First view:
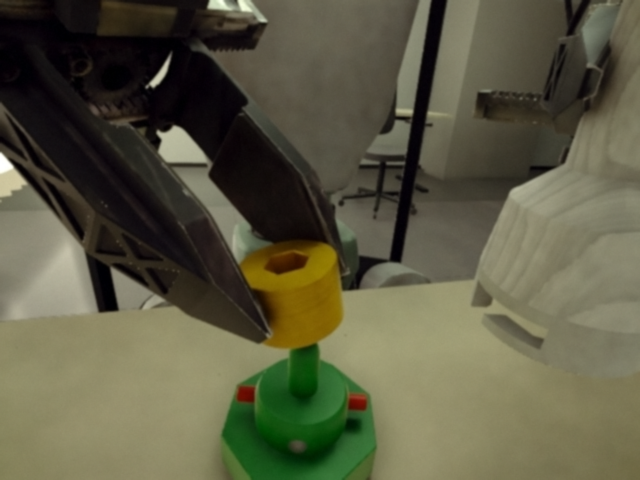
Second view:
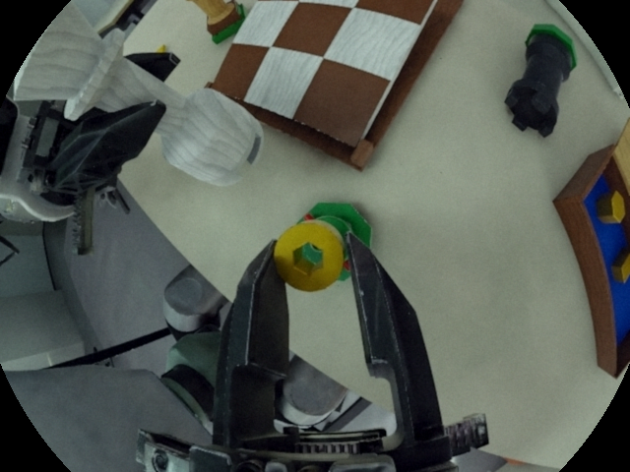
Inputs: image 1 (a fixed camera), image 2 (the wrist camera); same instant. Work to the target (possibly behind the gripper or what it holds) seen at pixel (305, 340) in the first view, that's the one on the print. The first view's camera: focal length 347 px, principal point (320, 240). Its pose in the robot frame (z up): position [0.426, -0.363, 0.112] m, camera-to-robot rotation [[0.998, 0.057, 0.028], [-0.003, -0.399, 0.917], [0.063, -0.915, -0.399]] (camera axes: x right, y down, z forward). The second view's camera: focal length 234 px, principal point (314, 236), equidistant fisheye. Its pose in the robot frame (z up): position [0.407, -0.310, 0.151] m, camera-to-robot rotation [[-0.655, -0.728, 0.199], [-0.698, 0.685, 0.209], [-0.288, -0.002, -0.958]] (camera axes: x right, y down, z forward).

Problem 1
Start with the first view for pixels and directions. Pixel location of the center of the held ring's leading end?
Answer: (297, 315)
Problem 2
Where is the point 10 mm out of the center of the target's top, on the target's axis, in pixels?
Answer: (307, 310)
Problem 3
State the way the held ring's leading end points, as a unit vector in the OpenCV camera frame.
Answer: [0.13, 0.90, 0.41]
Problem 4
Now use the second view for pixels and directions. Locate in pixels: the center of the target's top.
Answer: (317, 242)
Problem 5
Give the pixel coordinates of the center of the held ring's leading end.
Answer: (314, 250)
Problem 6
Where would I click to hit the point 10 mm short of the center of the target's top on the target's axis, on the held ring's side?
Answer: (310, 243)
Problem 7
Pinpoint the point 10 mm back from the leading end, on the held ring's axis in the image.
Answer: (311, 254)
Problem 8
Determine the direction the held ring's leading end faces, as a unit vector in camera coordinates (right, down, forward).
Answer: [0.14, -0.13, 0.98]
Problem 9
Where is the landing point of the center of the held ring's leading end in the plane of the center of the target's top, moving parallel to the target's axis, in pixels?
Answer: (319, 249)
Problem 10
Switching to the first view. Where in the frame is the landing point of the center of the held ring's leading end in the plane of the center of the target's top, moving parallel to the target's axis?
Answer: (296, 336)
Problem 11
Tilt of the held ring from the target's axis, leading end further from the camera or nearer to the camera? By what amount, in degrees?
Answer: 1° further
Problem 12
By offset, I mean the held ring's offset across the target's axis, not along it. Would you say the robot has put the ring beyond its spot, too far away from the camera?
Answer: Yes
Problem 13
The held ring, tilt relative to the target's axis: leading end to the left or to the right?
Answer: right
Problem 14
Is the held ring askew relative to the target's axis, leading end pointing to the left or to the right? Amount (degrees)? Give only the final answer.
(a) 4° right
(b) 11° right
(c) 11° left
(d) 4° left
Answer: b
